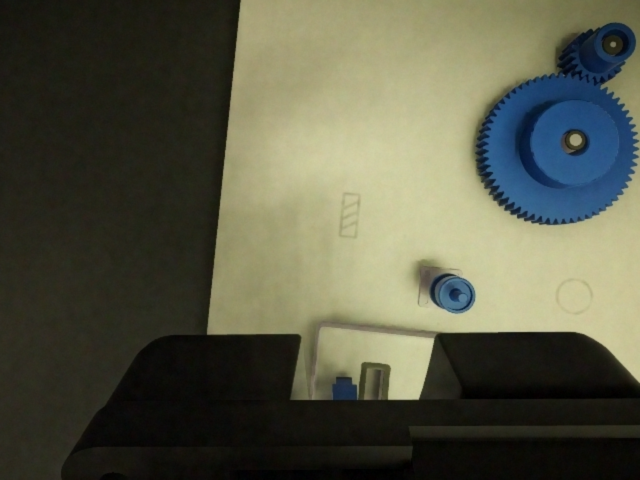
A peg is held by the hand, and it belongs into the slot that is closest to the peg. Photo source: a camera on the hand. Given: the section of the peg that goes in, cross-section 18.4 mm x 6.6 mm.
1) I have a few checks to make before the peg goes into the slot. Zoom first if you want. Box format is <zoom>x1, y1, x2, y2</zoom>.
<zoom>250, 330, 400, 480</zoom>
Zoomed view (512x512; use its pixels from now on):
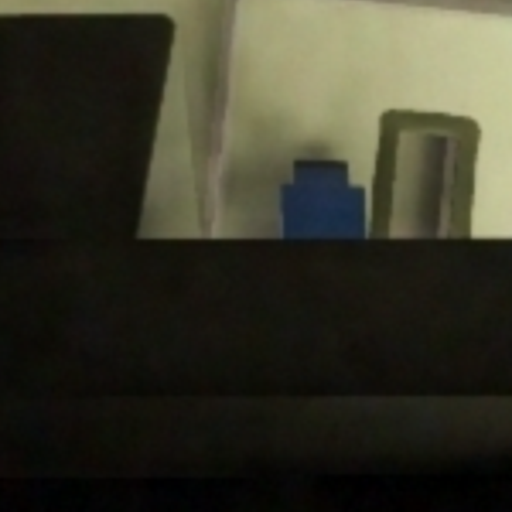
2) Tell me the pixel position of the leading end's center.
(319, 233)
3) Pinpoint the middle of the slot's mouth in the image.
(421, 212)
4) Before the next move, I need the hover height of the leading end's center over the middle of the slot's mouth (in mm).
1.2 mm
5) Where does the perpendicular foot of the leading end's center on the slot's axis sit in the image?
(422, 216)
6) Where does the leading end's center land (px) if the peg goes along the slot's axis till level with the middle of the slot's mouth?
(319, 229)
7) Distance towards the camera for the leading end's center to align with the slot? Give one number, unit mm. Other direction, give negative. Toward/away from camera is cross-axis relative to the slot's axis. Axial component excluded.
+0.6
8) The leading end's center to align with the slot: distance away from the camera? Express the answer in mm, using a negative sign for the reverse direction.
-0.6
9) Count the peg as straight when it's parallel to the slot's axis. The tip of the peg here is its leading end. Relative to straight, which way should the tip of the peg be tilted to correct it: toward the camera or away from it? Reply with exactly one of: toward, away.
away
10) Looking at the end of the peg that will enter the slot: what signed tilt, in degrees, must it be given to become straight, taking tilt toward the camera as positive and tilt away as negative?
-6°
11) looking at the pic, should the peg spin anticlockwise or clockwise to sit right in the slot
clockwise
